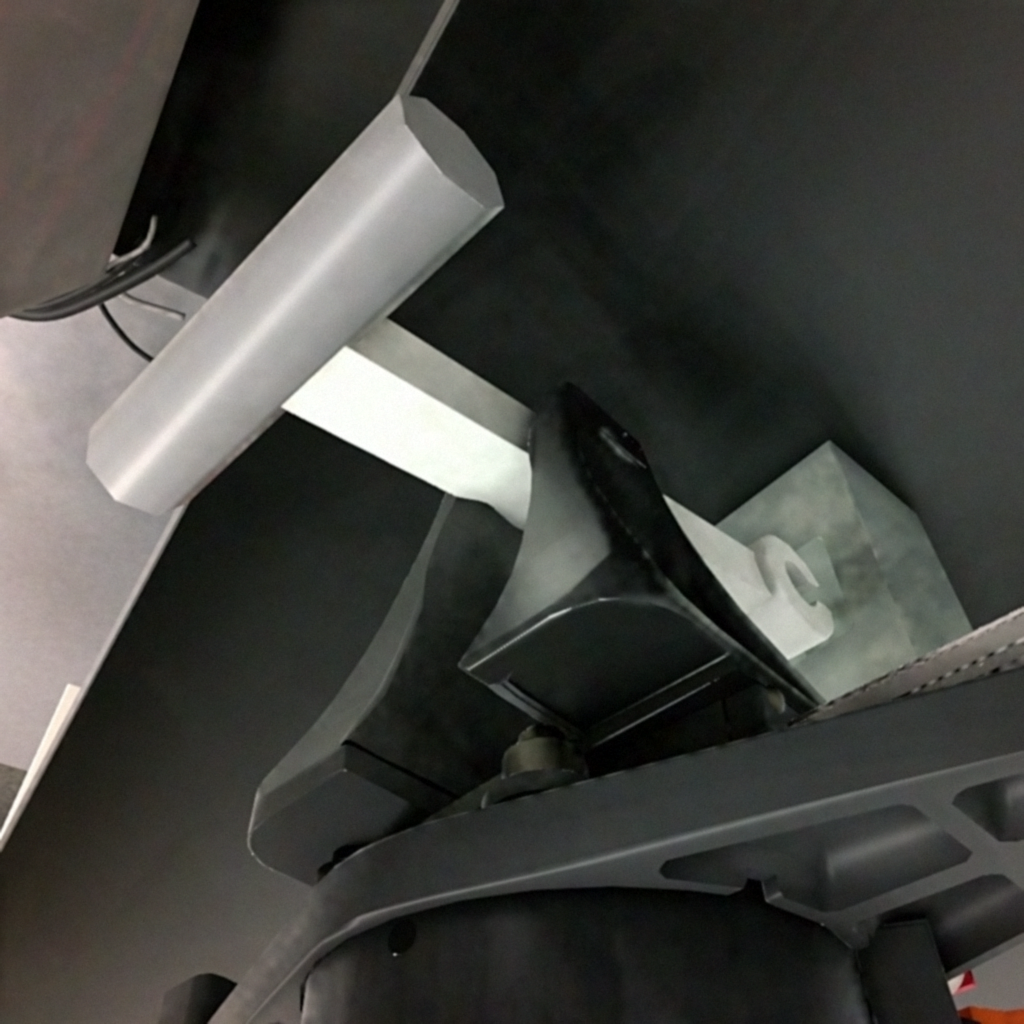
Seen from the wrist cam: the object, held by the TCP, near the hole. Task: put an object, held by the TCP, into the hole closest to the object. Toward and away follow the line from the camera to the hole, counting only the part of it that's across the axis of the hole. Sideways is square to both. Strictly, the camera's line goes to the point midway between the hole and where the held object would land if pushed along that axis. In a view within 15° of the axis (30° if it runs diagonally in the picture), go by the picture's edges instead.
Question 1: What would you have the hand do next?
Swing the object's rear end 3° toward the top of the picture and 16° further from the camera, pivoting on its leading end. Move the object 3.1 mm toward the top of the picture and 7.9 mm further from the camera. Then slide it straight in.
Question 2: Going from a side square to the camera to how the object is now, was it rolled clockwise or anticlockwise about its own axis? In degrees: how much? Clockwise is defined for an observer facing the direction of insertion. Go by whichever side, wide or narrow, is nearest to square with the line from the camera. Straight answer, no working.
34° clockwise
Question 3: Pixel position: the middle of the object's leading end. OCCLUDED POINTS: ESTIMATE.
x=788, y=621
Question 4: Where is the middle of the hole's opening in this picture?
x=792, y=607
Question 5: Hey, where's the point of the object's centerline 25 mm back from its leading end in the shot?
x=731, y=588
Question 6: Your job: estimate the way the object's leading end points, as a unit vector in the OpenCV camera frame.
[0.67, 0.35, 0.65]
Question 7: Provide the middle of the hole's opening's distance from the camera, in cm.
23.9 cm
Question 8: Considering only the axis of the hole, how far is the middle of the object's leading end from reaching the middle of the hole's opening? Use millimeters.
5.4 mm
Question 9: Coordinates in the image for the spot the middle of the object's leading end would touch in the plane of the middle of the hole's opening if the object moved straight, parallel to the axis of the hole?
x=803, y=631
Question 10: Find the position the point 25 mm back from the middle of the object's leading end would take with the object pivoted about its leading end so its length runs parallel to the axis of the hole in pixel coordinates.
x=714, y=569
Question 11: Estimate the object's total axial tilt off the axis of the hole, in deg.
17
